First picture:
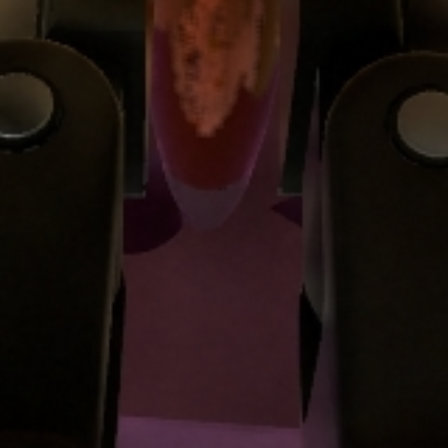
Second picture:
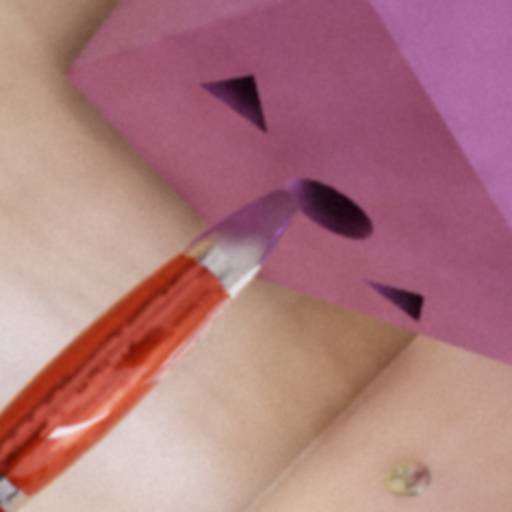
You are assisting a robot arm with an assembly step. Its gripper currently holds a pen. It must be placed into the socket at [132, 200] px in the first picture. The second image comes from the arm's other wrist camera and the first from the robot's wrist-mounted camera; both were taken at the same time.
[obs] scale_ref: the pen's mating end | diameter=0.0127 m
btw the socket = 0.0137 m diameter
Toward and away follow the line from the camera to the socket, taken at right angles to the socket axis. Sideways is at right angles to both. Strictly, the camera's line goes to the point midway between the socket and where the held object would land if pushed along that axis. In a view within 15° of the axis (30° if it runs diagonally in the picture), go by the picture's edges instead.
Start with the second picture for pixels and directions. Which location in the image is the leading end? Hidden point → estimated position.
(288, 198)
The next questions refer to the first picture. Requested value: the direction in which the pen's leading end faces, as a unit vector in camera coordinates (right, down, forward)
[-0.01, 0.62, 0.78]
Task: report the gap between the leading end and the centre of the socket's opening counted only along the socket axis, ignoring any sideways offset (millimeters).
5
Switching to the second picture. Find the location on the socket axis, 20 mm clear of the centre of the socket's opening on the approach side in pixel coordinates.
(231, 315)
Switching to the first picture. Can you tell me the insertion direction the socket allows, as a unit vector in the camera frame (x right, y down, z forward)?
[0.10, 0.63, 0.77]
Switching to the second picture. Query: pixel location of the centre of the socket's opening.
(327, 209)
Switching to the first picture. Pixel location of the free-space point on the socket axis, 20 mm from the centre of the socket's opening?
(109, 109)
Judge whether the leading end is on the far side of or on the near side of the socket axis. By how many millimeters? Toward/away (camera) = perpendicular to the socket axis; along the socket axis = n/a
7 mm to the near side
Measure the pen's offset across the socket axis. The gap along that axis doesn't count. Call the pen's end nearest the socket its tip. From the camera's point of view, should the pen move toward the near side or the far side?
Toward the far side.
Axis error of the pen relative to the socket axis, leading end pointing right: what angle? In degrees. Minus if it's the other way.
-6
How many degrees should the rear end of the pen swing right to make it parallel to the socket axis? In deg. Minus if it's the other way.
-6
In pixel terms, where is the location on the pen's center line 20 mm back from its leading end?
(210, 123)
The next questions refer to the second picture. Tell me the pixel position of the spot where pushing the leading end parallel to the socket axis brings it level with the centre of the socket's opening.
(315, 167)
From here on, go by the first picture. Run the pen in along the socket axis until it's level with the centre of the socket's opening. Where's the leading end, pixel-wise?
(209, 237)
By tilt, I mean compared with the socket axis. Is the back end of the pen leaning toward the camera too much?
Yes
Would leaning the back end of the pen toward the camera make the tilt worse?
Yes
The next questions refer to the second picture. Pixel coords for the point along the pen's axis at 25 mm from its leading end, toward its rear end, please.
(149, 329)
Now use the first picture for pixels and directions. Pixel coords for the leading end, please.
(205, 215)
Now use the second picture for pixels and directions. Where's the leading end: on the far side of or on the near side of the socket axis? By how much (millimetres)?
9 mm to the near side
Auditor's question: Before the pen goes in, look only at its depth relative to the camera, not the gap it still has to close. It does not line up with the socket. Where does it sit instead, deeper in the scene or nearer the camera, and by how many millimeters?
Nearer the camera, 9 mm
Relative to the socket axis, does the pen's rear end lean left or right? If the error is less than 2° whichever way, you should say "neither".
Left
